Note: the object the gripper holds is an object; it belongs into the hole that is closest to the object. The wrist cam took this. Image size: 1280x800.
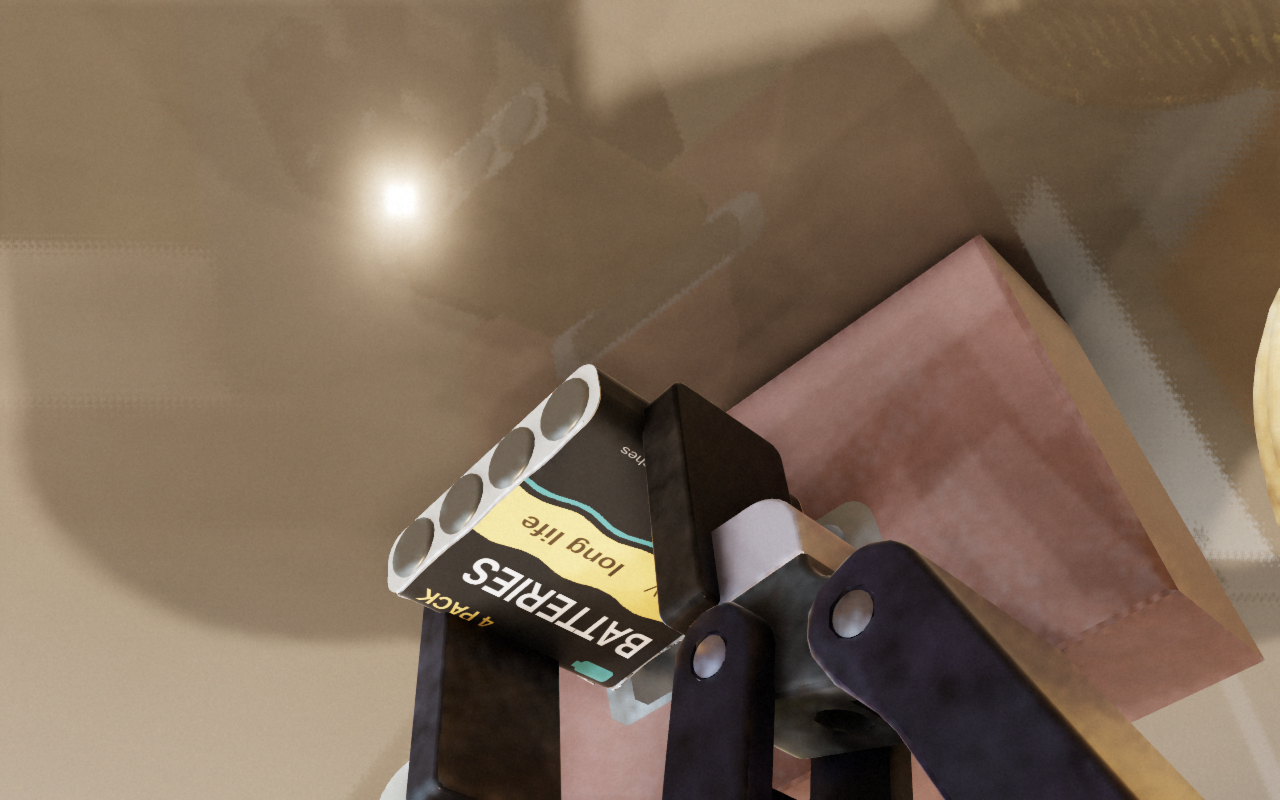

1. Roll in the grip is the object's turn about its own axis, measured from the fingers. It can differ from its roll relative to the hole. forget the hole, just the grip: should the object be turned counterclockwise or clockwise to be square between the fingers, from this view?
clockwise

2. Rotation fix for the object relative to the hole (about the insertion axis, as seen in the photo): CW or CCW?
CW

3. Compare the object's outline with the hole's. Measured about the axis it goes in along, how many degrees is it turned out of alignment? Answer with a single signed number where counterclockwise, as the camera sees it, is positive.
+4 degrees

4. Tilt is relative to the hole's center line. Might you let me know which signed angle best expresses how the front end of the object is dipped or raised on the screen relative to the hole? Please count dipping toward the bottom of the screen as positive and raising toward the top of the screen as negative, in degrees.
+2°

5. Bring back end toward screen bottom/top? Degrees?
Toward screen bottom, 2°

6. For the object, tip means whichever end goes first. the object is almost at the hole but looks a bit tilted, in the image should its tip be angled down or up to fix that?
its tip should be angled up.

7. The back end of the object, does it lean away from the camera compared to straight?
Yes

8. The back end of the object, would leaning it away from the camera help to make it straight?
No
